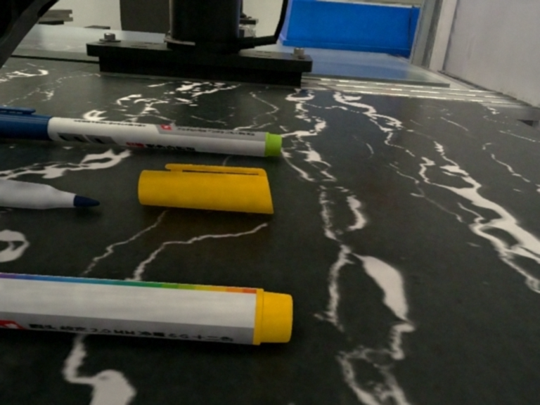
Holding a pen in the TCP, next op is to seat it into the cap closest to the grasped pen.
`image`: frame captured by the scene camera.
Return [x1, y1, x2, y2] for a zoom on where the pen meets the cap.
[0, 110, 190, 300]
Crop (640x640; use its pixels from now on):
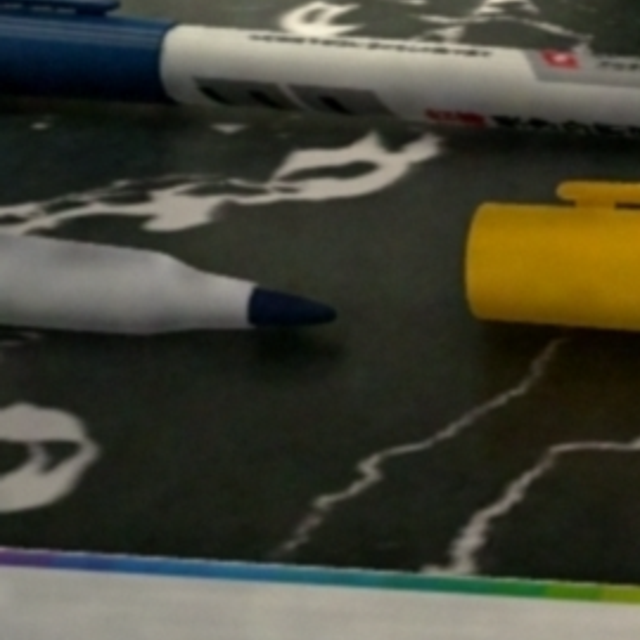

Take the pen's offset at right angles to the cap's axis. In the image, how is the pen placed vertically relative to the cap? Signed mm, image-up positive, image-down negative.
-5.9 mm

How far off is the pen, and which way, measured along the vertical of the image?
5.9 mm toward the bottom

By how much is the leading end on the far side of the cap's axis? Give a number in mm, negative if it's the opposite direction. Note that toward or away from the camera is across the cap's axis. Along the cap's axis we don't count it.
-2.3

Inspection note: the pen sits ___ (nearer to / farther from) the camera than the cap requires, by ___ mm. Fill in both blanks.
Nearer to, 2.3 mm
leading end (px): (337, 315)
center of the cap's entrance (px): (481, 260)
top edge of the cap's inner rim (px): (484, 211)
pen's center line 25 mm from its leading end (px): (61, 285)
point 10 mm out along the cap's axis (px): (374, 254)
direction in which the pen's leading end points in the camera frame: [0.99, 0.11, 0.05]
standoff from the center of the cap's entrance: 12.3 mm
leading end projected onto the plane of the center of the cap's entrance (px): (471, 322)
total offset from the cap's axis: 6.3 mm
